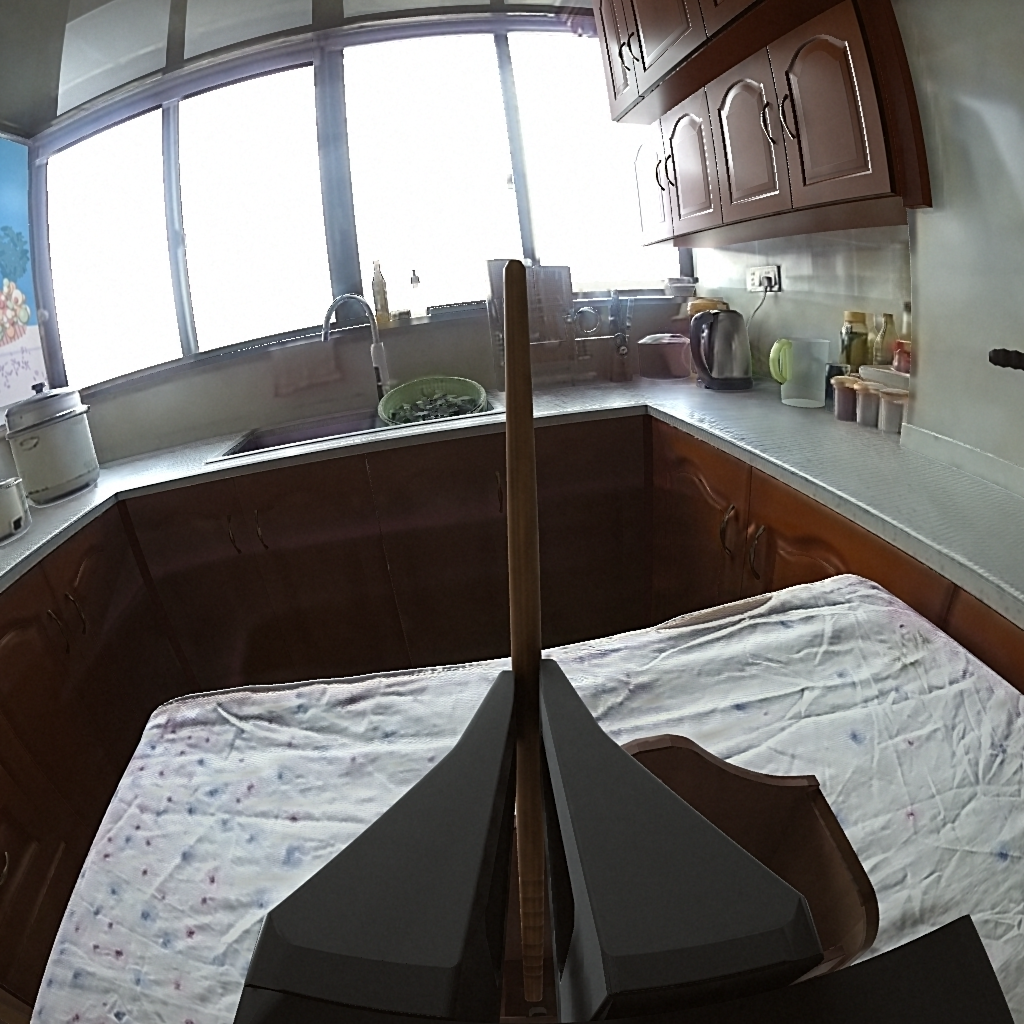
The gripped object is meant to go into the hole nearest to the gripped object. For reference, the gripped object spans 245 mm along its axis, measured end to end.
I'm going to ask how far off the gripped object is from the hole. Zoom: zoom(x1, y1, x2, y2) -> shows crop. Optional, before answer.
zoom(500, 924, 600, 1024)
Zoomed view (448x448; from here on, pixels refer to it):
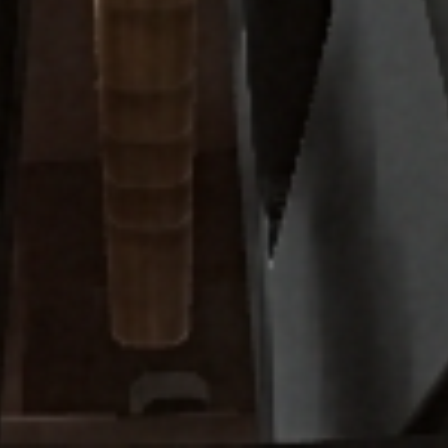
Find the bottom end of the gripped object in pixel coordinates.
[150, 317]
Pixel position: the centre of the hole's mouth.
[169, 405]
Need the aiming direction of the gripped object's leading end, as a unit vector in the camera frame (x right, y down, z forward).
[0.03, 0.97, 0.25]
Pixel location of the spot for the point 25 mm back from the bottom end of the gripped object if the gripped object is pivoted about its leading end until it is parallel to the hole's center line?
[128, 250]
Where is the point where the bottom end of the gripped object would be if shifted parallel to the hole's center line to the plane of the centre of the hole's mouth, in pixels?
[174, 391]
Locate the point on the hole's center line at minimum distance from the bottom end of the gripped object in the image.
[144, 333]
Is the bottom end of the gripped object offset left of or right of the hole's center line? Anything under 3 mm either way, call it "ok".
ok
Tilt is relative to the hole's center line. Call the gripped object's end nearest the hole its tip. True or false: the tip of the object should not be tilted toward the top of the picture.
False
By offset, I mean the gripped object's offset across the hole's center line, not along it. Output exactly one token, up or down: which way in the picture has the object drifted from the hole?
up
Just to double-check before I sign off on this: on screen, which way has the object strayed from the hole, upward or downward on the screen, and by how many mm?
Upward, 1.6 mm
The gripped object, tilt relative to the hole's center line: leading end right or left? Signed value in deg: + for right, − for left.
-4
